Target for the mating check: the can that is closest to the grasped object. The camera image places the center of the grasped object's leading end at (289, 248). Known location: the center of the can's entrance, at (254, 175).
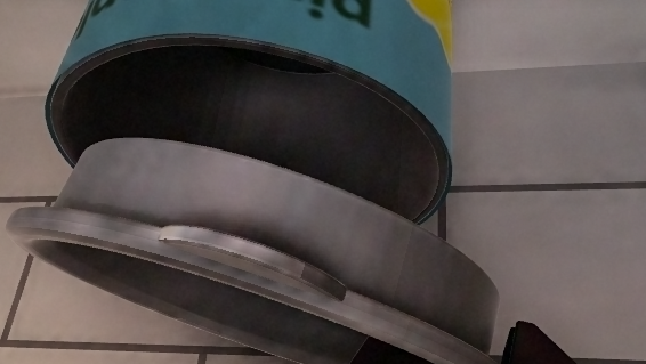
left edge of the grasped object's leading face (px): (85, 176)
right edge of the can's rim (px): (431, 204)
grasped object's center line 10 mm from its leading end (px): (264, 316)
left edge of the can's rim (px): (62, 142)
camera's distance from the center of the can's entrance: 9.7 cm
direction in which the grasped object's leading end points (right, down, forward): [0.30, -0.89, 0.34]
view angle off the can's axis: 61 deg
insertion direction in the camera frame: [0.08, -0.88, 0.46]
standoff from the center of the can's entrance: 15.5 mm
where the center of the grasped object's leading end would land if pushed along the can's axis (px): (302, 156)
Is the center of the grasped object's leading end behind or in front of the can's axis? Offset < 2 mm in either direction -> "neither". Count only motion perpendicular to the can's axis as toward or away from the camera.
in front
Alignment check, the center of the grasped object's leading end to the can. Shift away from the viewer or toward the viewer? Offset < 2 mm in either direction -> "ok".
away
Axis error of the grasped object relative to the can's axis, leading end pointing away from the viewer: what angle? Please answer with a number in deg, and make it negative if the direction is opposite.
-9
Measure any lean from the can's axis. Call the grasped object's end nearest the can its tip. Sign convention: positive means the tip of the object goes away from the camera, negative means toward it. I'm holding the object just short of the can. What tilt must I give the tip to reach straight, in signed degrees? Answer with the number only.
9
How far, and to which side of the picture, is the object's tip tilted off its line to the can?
11° to the right
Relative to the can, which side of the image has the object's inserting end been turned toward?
Right
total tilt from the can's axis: 14 deg
